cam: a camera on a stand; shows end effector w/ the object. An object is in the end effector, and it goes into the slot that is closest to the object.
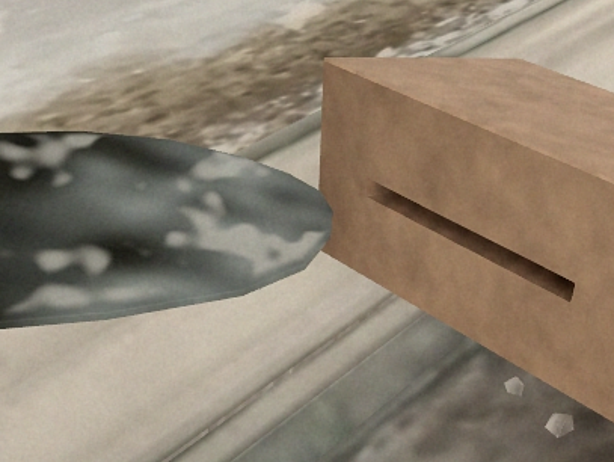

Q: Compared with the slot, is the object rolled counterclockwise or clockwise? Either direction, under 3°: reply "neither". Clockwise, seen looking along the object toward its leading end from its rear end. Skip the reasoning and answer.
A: clockwise
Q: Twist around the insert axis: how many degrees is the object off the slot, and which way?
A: 11°, clockwise
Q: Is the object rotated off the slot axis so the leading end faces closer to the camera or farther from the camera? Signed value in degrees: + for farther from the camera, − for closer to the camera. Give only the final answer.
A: 1
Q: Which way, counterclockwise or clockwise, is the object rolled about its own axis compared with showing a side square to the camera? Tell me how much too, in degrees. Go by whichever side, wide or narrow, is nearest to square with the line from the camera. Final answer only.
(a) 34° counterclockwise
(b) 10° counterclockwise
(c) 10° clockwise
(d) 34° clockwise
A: d
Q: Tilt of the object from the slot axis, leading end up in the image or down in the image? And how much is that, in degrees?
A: 3° down
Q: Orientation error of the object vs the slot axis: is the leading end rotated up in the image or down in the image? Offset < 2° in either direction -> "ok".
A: down
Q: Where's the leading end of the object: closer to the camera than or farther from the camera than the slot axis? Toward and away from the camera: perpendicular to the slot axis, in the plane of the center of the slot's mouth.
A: farther
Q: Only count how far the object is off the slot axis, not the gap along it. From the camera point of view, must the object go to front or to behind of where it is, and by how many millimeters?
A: To front, 27.5 mm
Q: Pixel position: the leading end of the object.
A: [320, 194]
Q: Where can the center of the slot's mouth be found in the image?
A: [461, 236]
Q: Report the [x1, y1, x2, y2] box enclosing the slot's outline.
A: [366, 178, 575, 302]
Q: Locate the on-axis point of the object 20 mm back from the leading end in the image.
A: [209, 203]
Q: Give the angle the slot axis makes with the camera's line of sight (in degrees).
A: 45
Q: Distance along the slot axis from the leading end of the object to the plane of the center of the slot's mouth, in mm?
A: 3.4 mm
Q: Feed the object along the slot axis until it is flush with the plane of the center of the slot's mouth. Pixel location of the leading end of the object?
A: [336, 191]
